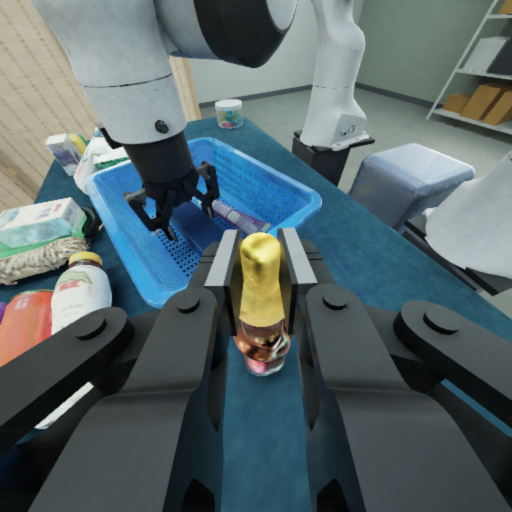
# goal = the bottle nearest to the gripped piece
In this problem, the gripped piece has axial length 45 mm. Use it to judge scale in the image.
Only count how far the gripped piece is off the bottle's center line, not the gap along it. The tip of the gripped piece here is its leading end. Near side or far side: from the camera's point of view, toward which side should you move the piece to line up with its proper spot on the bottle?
Far side
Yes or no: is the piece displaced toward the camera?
Yes
